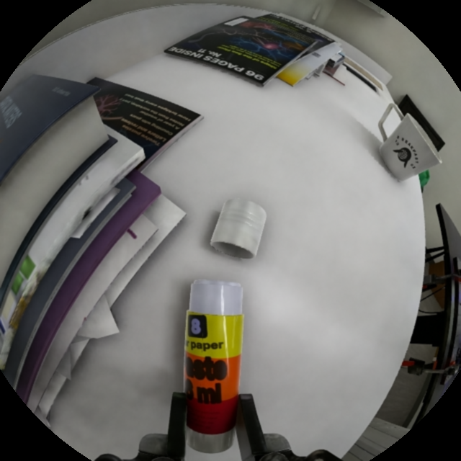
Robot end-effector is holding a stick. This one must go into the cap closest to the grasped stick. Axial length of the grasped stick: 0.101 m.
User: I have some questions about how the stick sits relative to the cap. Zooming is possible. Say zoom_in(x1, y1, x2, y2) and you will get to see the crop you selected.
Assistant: zoom_in(50, 120, 320, 390)
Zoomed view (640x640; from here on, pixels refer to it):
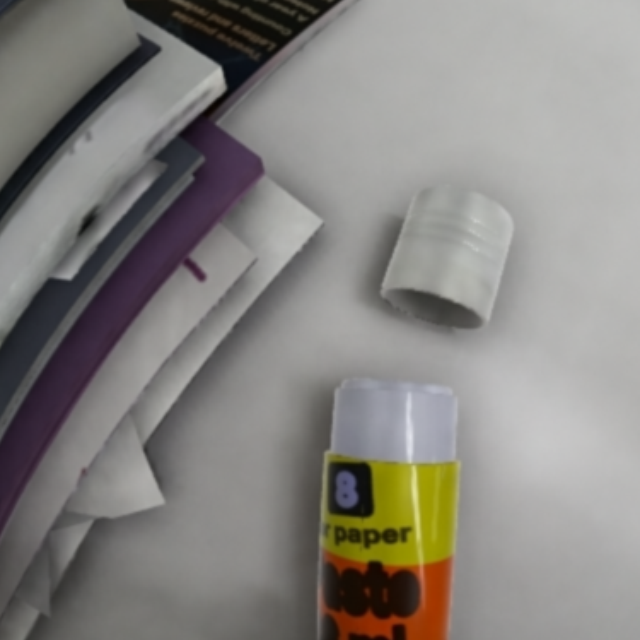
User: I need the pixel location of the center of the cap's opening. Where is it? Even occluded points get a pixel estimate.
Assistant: [433, 310]
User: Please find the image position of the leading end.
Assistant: [397, 385]
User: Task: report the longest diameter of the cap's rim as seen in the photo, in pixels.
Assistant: 105
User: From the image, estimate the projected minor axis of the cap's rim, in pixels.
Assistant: 27
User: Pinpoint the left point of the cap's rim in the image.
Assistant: [383, 293]
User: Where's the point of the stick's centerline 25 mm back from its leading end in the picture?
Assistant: [390, 496]
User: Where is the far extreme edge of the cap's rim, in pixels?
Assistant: [428, 321]
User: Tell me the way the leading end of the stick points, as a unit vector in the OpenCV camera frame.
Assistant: [0.05, -0.93, 0.36]
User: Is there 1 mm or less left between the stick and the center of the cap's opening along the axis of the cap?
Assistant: no
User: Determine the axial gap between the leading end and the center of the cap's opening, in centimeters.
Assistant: 2.19
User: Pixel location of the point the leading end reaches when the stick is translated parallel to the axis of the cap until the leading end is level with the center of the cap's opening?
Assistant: [426, 295]
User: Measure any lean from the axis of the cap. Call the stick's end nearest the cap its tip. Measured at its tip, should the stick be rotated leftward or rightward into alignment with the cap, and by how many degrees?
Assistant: Rightward, 14°
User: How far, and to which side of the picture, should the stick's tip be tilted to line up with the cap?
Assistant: 14° to the right
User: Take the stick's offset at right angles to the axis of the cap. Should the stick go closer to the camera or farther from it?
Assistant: Farther
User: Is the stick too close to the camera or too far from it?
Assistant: Too close
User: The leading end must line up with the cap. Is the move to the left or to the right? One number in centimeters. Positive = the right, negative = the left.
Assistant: 0.26
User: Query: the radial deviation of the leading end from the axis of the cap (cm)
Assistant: 1.16
